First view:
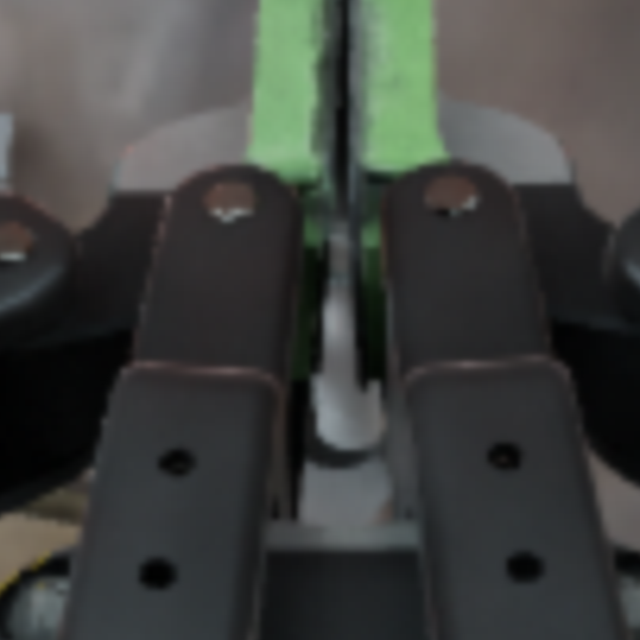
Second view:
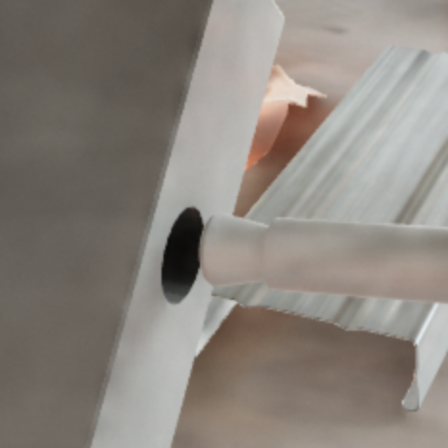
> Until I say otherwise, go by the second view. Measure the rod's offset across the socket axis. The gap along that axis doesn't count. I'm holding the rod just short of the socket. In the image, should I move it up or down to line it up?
down
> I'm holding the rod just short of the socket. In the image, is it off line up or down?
up
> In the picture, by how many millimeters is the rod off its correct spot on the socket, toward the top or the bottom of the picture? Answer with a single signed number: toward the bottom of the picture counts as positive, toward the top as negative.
-1.5 mm
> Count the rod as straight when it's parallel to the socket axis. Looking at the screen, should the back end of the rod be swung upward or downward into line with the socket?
downward
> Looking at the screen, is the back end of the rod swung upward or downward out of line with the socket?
upward
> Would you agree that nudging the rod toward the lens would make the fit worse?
Yes
